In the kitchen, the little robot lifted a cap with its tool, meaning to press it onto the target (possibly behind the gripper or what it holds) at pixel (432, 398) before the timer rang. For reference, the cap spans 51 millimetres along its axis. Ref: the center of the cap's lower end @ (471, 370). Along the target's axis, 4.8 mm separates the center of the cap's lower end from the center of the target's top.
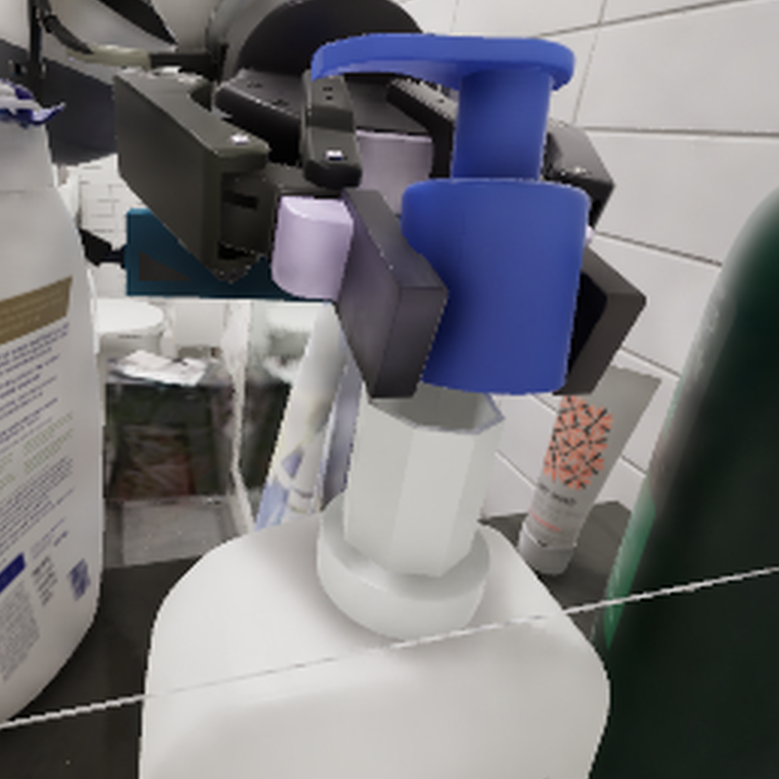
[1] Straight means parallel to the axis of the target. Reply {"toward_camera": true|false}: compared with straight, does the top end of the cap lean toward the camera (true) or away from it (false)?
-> {"toward_camera": false}
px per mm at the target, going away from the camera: 2.4
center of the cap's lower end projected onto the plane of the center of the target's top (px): (466, 394)
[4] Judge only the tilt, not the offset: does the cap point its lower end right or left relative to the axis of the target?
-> right
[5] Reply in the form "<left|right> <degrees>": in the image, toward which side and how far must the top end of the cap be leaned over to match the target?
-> right 6
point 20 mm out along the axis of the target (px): (455, 287)
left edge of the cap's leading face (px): (386, 360)
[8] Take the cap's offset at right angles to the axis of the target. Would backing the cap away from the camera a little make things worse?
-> Yes
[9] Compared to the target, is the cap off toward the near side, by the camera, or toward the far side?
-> Toward the far side, 5 mm.
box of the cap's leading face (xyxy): [386, 351, 564, 396]
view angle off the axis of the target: 66 degrees
